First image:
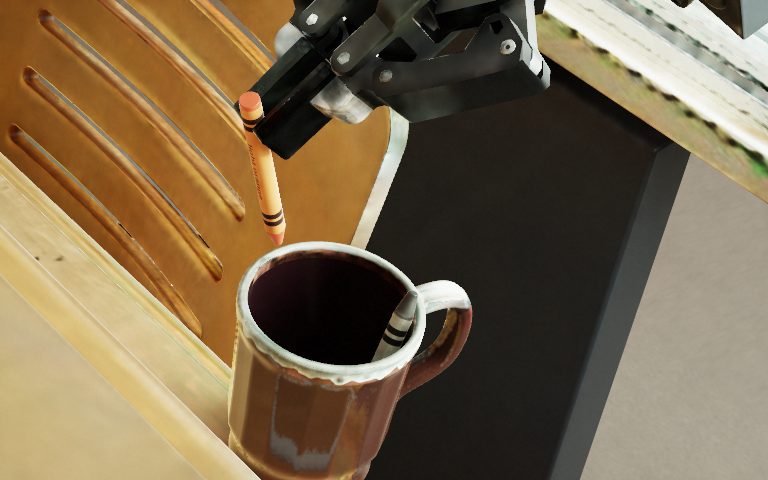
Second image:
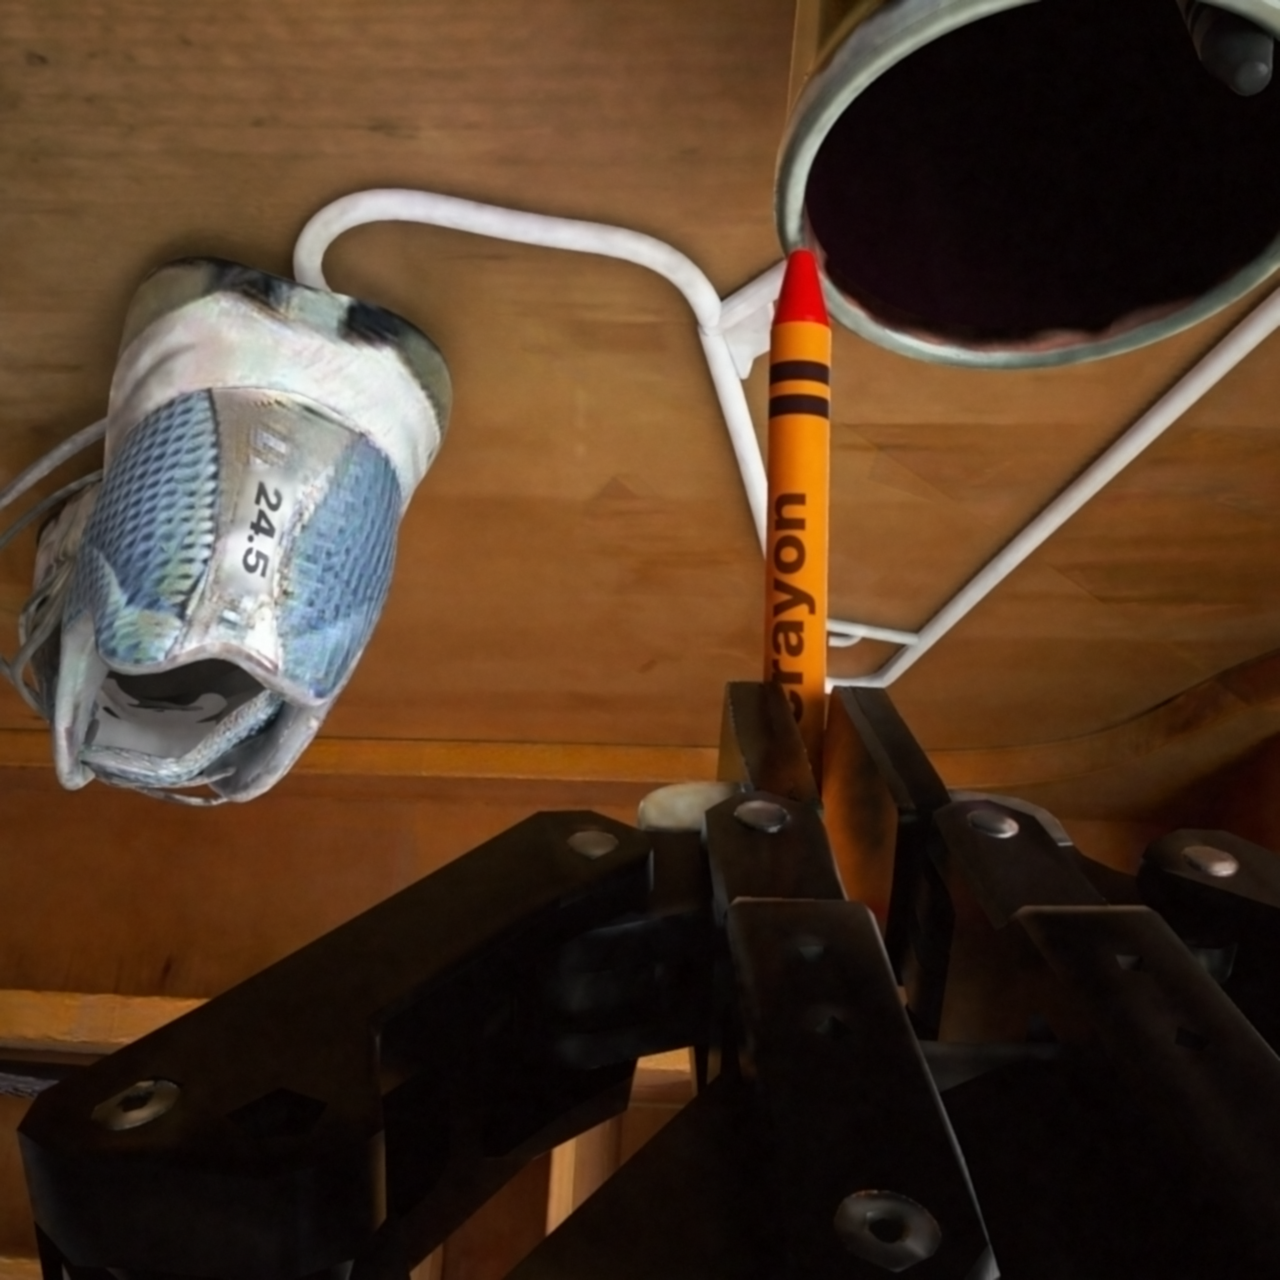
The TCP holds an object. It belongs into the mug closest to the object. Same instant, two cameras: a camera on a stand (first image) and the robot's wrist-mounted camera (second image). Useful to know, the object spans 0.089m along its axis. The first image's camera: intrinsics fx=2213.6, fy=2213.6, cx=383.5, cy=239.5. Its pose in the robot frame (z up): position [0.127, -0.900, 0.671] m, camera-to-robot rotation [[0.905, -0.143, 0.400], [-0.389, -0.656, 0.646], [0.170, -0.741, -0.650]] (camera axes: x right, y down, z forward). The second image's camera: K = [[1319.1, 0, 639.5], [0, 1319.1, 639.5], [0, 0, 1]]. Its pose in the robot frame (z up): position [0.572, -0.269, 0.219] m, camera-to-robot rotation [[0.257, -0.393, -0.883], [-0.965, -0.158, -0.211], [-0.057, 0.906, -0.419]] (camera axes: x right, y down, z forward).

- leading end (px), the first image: [278, 242]
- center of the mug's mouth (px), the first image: [332, 303]
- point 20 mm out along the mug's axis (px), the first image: [340, 265]
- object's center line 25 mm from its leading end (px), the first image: [270, 204]
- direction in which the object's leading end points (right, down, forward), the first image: [0.08, 0.58, 0.81]
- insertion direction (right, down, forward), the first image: [-0.17, 0.74, 0.65]
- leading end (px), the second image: [801, 251]
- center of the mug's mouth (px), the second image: [1049, 208]
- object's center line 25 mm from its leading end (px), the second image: [798, 431]
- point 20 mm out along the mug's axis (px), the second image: [1060, 327]
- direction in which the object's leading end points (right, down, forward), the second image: [0.03, -0.99, 0.10]
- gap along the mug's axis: 6 mm
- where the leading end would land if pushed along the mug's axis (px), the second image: [801, 215]
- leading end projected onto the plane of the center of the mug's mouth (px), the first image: [276, 254]
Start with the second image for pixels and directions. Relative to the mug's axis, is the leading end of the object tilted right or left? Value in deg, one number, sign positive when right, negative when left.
3
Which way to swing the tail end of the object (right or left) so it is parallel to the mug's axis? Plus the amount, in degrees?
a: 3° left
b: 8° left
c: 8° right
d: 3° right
d
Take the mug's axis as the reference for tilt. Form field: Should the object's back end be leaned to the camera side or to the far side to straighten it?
The back end should be leaned 19° to the camera side.
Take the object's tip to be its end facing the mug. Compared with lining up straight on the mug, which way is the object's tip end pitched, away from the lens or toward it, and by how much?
Toward the lens, 19°
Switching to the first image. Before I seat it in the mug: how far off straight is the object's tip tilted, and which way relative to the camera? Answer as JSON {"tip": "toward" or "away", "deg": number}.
{"tip": "away", "deg": 15}
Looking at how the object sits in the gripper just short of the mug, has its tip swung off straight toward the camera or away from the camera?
Its tip has swung 15° away from the camera.
